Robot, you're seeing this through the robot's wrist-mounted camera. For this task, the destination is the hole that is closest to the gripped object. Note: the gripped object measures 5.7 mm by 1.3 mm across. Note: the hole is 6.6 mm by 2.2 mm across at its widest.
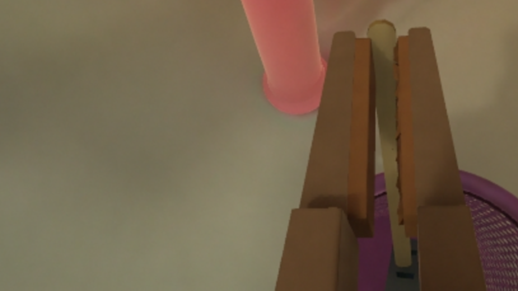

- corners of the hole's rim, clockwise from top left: x=396, y=271, x=414, y=273, x=413, y=279, x=395, y=277
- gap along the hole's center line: 1.7 mm
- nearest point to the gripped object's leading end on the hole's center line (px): x=404, y=272
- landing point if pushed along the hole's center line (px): x=404, y=268
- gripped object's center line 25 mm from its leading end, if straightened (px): x=398, y=214
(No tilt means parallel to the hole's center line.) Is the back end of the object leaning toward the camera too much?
Yes
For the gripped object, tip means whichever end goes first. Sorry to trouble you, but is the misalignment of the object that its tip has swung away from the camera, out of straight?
Yes
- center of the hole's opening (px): x=404, y=275
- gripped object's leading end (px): x=403, y=265
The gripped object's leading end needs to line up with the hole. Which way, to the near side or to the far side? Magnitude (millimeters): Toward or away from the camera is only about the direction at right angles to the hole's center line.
2.9 mm to the near side
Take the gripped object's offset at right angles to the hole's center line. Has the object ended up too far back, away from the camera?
Yes
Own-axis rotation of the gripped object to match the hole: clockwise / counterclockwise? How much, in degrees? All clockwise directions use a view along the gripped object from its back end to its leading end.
9° clockwise
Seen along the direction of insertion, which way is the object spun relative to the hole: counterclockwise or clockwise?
It's spun counterclockwise.
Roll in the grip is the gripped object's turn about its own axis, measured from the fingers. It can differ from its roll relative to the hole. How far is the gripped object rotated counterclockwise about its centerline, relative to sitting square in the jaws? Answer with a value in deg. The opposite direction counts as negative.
1
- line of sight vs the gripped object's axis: 23°
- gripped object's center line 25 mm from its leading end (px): x=400, y=231
